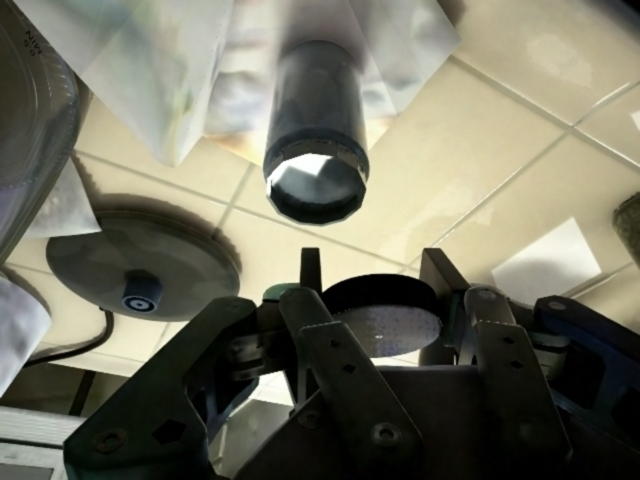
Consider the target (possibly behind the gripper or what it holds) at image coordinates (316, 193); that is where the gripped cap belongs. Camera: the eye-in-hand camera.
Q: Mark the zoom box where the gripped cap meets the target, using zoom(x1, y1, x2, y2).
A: zoom(130, 80, 460, 410)
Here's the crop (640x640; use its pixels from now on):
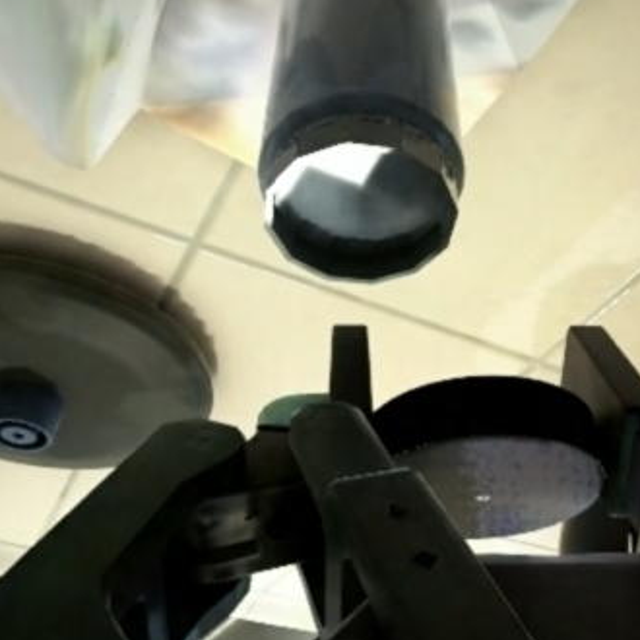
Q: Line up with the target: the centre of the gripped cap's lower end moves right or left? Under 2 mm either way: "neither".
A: Left
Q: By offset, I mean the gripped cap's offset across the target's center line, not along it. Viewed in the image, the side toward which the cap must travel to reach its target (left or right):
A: Left
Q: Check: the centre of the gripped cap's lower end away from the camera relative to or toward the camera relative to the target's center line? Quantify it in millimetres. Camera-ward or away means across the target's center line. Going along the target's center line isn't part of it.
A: 24.5 mm away
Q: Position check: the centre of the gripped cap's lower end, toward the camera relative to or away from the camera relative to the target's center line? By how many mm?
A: 24.5 mm away
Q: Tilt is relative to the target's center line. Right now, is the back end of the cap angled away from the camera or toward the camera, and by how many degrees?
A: Away from the camera, 3 degrees
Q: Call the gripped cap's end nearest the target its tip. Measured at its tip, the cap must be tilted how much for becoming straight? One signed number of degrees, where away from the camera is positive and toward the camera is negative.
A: +3°
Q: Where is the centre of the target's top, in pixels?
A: [360, 219]
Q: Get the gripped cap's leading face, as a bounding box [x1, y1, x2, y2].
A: [360, 373, 594, 484]
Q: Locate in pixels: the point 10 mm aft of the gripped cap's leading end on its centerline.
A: [481, 484]
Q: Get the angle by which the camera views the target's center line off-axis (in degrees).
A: 44
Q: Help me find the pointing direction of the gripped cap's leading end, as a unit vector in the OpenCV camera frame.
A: [-0.01, -0.80, 0.60]
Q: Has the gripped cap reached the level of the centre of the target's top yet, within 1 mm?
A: No
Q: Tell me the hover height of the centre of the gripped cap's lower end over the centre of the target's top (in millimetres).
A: 35.0
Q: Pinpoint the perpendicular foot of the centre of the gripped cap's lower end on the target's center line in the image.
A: [358, 364]
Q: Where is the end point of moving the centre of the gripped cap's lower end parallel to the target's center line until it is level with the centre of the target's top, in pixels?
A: [463, 296]
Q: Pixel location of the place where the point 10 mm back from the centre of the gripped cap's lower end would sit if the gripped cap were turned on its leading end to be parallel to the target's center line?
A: [480, 483]
